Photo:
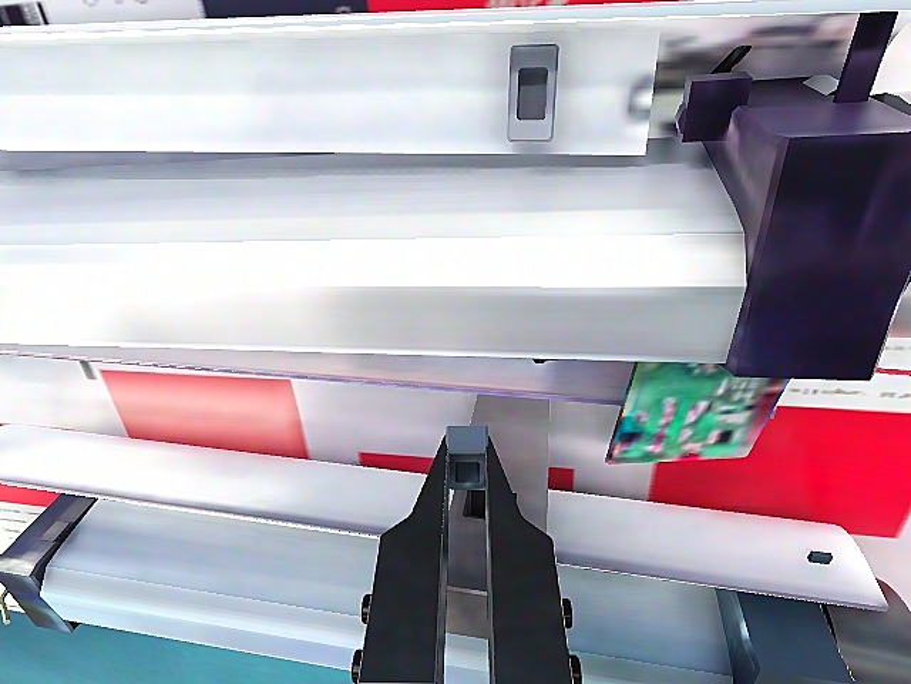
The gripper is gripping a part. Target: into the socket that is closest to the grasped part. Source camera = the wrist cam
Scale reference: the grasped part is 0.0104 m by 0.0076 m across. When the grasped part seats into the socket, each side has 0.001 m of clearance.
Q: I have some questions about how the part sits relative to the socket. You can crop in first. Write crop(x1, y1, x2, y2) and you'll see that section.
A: crop(390, 420, 560, 590)
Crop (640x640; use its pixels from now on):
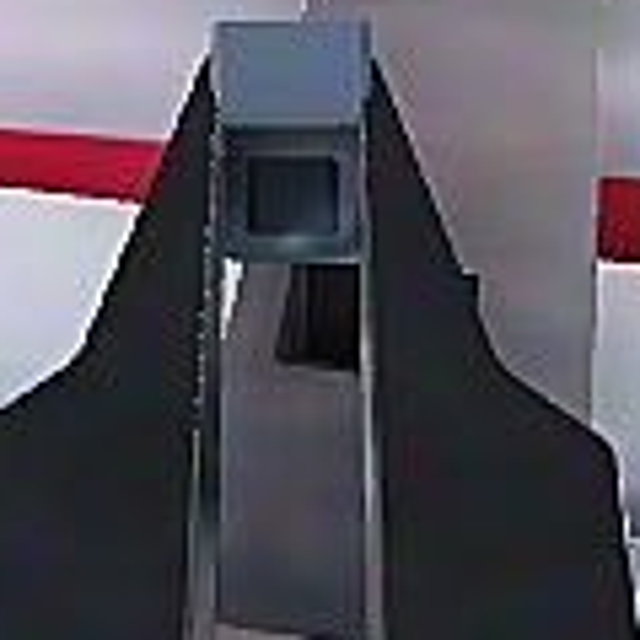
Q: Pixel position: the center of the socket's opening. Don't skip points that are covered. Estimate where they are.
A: (378, 318)
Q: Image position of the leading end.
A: (293, 216)
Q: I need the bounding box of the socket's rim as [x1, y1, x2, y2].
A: [286, 262, 466, 378]
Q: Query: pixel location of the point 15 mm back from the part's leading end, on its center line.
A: (291, 107)
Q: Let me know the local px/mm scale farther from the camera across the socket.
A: 10.1
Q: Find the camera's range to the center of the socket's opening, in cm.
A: 15.4 cm
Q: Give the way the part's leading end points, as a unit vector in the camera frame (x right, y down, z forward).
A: [0.03, 0.68, 0.74]
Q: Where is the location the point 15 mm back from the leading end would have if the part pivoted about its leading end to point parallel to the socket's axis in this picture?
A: (293, 51)
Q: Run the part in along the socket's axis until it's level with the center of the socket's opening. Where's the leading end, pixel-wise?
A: (293, 326)
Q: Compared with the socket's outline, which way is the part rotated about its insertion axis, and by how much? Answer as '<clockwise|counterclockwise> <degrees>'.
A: counterclockwise 9
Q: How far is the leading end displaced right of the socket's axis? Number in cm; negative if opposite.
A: -0.6
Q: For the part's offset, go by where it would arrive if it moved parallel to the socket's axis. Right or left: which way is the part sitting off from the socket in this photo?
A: left
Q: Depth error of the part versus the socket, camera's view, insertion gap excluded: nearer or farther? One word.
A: nearer
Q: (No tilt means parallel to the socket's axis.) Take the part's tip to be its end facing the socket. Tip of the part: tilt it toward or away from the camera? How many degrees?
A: Toward, 19°
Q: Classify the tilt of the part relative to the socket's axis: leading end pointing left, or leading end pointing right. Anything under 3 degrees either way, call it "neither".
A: neither
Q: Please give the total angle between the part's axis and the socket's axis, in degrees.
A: 19 degrees
